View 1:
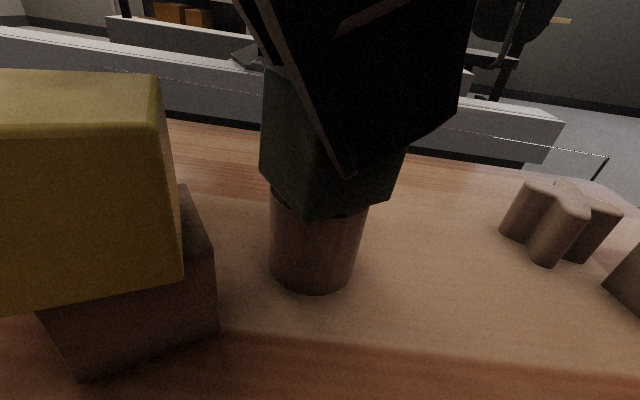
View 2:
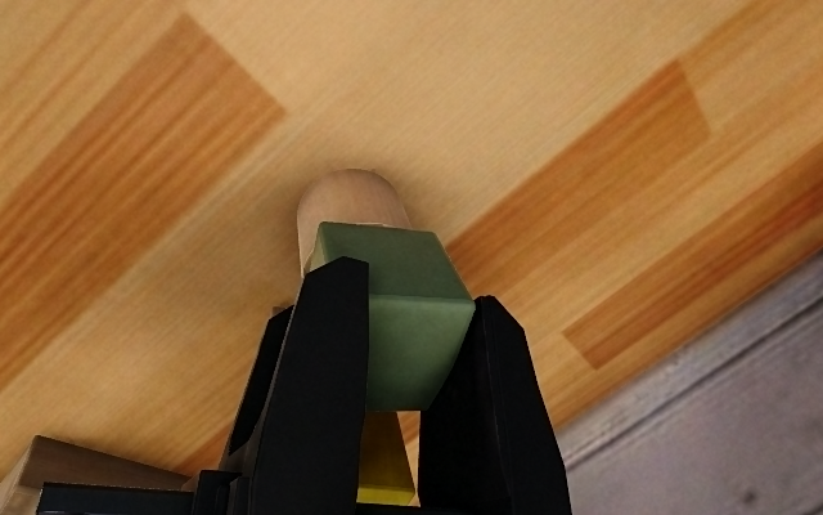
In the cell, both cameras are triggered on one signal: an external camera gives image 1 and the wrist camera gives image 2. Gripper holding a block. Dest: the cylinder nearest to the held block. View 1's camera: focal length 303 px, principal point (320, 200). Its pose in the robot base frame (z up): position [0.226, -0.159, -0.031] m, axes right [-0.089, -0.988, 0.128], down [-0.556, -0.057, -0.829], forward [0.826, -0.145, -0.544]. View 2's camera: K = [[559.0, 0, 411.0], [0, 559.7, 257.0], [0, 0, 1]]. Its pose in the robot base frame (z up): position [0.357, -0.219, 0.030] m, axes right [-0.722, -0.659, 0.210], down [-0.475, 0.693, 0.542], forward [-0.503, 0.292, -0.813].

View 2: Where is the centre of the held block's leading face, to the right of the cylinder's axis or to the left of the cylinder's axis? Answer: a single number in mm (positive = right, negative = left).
0
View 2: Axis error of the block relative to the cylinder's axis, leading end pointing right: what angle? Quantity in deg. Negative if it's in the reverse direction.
-2
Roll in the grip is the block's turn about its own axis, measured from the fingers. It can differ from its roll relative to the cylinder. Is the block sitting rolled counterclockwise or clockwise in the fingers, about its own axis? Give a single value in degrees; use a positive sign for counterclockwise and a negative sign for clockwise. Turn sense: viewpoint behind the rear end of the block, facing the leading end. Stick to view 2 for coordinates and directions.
11
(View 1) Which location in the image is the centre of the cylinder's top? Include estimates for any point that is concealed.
(321, 188)
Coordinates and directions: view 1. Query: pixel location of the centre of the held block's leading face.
(323, 184)
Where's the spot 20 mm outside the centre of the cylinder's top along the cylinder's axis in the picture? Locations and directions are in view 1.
(331, 119)
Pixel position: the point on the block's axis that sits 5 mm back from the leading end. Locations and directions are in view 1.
(326, 169)
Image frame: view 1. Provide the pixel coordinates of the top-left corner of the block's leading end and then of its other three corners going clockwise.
(256, 169), (336, 157), (392, 200), (303, 225)
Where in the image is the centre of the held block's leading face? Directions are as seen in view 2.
(367, 279)
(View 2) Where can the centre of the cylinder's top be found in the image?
(365, 277)
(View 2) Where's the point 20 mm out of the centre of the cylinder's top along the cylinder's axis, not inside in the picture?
(379, 334)
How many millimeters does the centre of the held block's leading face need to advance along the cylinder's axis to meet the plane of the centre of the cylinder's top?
1 mm
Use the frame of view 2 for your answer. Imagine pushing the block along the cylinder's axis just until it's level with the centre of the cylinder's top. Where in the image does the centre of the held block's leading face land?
(366, 275)
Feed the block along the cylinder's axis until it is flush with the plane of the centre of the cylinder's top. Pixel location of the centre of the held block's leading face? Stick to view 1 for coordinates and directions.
(322, 188)
